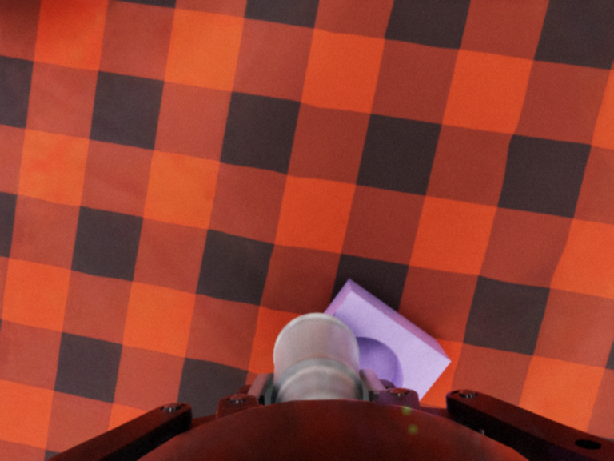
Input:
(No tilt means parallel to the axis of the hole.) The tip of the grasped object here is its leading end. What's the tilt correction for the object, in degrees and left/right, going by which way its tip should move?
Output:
4° right

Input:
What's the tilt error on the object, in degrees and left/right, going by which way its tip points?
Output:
4° left

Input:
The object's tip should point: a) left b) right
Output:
b

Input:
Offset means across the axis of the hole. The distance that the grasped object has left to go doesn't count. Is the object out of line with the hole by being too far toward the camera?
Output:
Yes

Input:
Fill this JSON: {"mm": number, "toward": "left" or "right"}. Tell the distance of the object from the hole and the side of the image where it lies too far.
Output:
{"mm": 23, "toward": "left"}
